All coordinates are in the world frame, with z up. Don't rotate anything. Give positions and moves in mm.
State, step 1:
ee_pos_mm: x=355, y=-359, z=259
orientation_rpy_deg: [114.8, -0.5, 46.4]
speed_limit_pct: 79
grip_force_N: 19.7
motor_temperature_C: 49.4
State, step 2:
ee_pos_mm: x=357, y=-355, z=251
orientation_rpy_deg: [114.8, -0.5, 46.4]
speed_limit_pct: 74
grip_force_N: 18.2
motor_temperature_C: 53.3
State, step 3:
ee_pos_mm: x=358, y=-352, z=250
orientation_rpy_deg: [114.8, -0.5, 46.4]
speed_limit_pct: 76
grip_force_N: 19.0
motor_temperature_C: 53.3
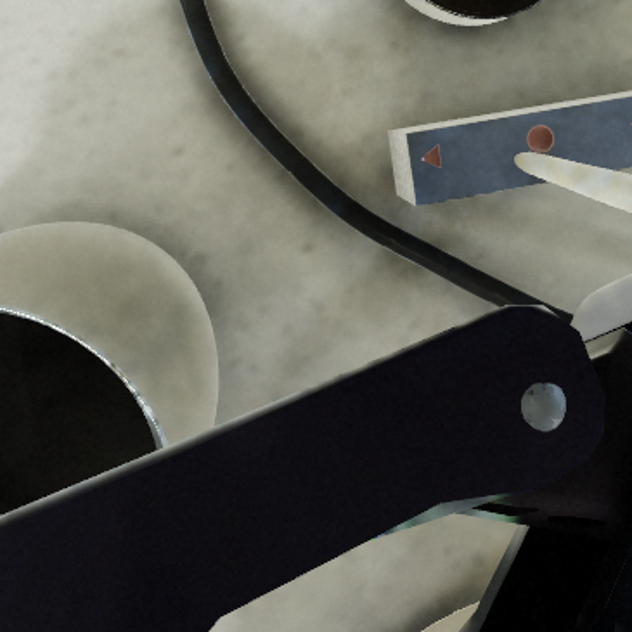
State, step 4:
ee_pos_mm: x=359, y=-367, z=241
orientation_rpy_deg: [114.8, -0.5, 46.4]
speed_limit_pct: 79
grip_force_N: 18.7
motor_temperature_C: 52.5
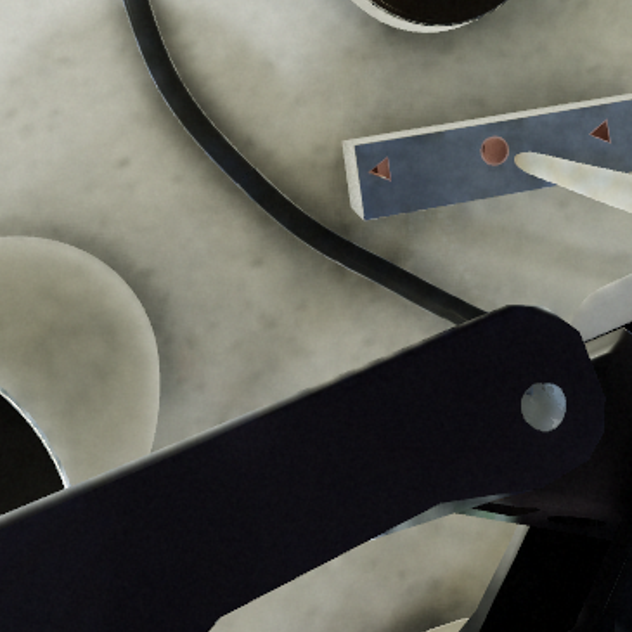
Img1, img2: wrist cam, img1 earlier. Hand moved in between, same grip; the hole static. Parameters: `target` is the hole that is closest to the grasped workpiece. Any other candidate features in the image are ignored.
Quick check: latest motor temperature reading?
52.5 C
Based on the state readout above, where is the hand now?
x=359, y=-367, z=241
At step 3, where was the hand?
x=358, y=-352, z=250
